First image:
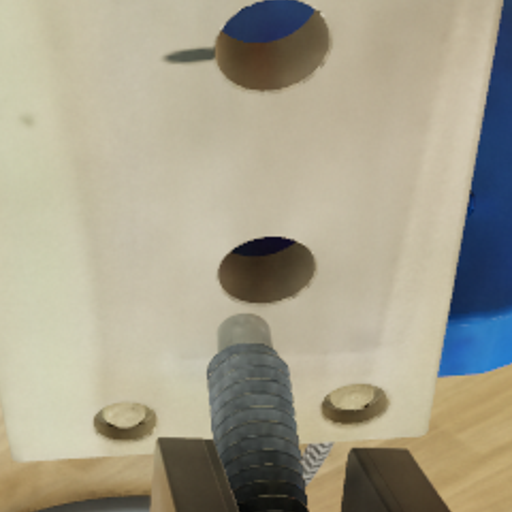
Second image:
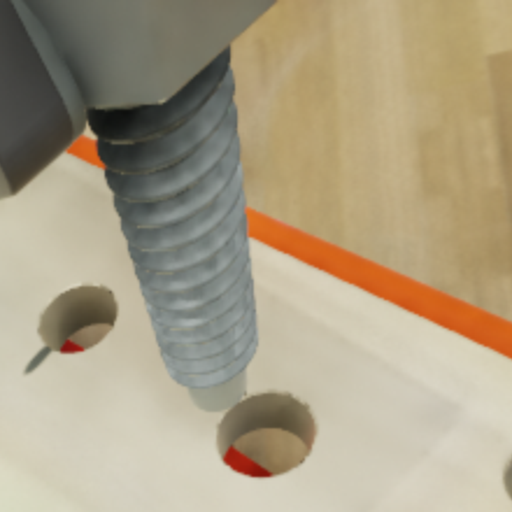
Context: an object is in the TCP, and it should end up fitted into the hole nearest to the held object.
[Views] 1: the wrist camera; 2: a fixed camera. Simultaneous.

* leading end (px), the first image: (242, 330)
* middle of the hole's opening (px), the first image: (266, 272)
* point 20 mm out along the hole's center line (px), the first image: (281, 377)
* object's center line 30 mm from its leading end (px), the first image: (262, 499)
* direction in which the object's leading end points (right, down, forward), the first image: [0.04, -0.76, 0.64]
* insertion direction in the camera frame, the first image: [0.03, -0.80, 0.61]
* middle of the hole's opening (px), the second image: (264, 433)
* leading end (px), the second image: (218, 389)
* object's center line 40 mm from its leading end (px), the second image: (146, 36)
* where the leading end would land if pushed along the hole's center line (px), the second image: (225, 445)
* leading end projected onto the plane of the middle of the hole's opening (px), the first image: (234, 258)

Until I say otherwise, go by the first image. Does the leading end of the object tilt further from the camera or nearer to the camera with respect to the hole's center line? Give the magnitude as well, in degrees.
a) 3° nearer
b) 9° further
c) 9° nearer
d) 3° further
d

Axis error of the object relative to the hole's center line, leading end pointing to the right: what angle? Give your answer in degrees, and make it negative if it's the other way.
0

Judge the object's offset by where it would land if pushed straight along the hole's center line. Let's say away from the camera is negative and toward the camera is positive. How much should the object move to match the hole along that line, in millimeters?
-3.9 mm

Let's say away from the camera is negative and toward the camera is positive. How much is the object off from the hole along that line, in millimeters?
+3.9 mm
